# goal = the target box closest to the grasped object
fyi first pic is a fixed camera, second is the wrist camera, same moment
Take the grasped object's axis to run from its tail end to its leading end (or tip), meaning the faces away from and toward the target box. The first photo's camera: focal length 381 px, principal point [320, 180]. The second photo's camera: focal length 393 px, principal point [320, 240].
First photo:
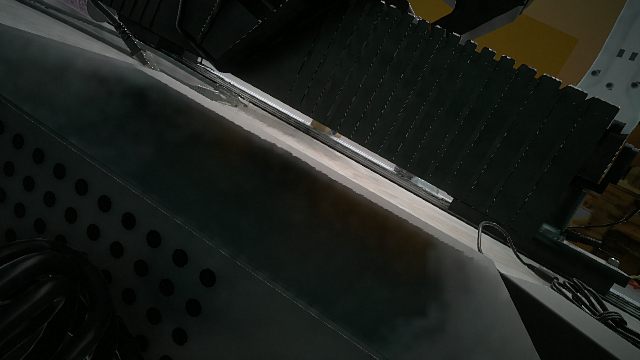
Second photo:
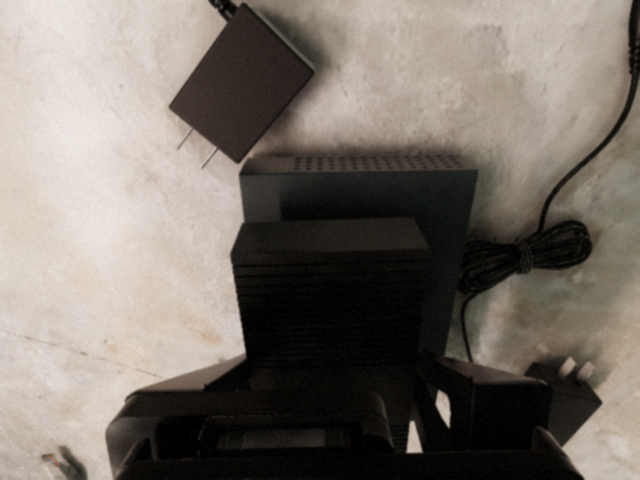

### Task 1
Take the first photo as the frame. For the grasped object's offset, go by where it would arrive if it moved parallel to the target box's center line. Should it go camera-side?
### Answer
Yes.
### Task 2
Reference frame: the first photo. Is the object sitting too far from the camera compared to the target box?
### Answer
Yes
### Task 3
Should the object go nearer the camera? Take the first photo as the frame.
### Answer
Yes
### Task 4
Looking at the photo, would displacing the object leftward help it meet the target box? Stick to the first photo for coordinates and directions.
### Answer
Yes
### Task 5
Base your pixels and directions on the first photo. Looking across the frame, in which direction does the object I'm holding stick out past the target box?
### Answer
To the right.
